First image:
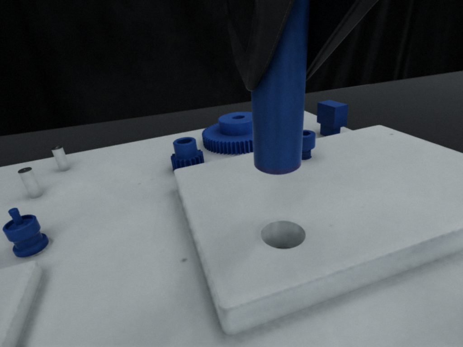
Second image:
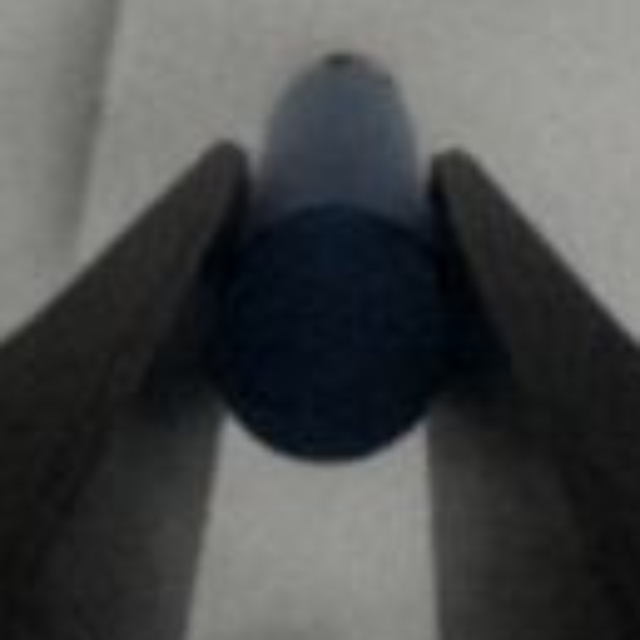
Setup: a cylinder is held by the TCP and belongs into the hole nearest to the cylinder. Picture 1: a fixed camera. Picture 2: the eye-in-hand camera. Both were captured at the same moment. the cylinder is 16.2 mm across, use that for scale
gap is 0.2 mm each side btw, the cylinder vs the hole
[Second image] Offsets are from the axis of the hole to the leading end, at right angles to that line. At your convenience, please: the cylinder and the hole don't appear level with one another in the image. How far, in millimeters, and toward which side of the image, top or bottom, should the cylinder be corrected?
Toward the bottom, 2 mm

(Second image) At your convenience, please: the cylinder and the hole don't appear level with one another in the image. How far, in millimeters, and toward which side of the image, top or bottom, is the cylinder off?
Toward the top, 2 mm

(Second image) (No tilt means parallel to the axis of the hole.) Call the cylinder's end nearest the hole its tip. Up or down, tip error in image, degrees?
Up 4°

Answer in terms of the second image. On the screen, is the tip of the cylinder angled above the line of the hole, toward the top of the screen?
Yes
